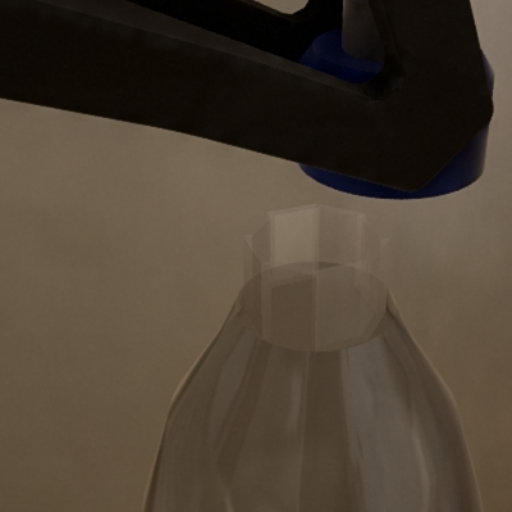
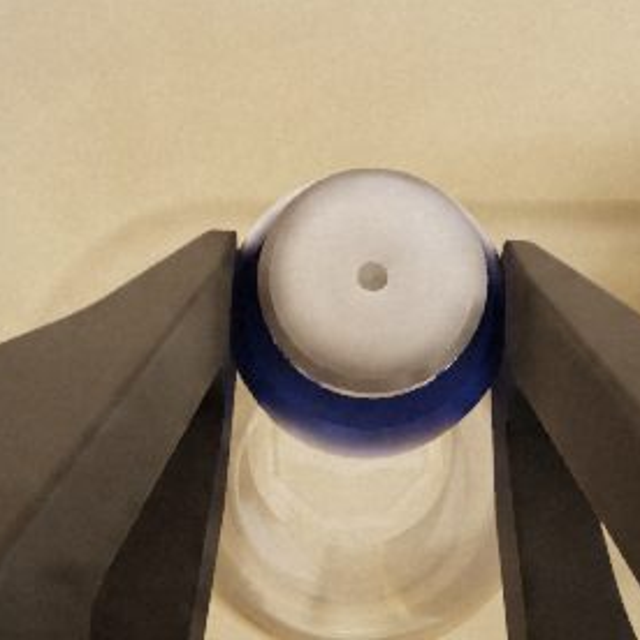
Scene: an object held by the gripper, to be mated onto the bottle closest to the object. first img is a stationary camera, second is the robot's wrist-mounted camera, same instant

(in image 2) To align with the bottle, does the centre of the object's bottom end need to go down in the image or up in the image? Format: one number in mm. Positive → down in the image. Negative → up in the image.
10
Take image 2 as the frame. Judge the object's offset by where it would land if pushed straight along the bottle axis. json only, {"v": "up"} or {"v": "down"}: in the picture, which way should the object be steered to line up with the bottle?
{"v": "down"}
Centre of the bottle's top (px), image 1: (316, 237)
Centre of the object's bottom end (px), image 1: (389, 156)
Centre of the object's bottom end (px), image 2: (364, 328)
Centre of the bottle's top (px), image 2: (349, 436)
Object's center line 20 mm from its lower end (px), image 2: (369, 297)
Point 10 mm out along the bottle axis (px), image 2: (349, 430)
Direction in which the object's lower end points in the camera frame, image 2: [0.02, 0.18, 0.98]
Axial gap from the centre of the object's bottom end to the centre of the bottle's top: 12 mm
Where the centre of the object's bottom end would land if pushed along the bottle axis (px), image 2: (363, 343)
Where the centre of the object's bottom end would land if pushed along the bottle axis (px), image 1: (385, 231)
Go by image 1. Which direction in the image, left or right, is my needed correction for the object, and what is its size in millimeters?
Left, 10 mm
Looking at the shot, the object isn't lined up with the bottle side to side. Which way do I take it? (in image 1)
Left
